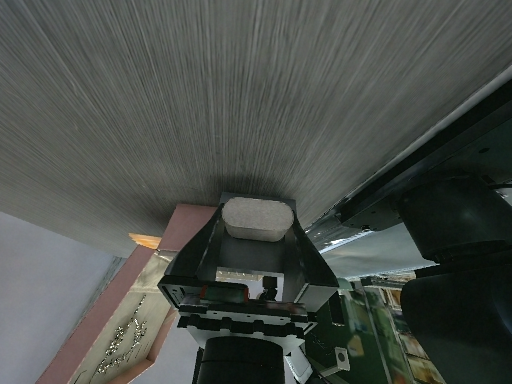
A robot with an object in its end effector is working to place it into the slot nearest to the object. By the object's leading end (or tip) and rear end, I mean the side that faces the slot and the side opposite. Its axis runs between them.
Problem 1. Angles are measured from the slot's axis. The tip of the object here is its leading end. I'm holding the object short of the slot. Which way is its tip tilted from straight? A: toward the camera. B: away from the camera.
B
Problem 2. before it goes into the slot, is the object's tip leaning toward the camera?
no
